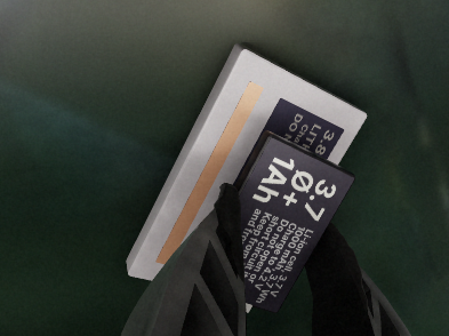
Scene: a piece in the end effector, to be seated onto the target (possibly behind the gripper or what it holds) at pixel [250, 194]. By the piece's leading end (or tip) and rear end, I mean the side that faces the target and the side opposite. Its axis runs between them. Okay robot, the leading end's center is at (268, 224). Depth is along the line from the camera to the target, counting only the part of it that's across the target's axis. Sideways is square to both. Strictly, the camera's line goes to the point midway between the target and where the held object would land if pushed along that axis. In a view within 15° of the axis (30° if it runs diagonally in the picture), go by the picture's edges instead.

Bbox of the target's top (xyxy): [125, 46, 370, 304]
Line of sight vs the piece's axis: 31.3°
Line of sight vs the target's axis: 34.0°
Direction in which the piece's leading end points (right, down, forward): [-0.33, -0.35, 0.88]
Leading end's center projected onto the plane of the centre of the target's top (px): (250, 195)
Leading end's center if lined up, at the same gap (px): (269, 223)

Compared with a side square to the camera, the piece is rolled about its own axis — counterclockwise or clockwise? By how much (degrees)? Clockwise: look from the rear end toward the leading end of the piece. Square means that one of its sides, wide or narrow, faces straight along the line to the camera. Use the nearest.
Counterclockwise, 30.8°

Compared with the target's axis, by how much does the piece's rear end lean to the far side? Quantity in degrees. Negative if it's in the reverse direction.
-6.9

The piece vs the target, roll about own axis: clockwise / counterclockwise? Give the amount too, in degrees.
Clockwise, 1.4°
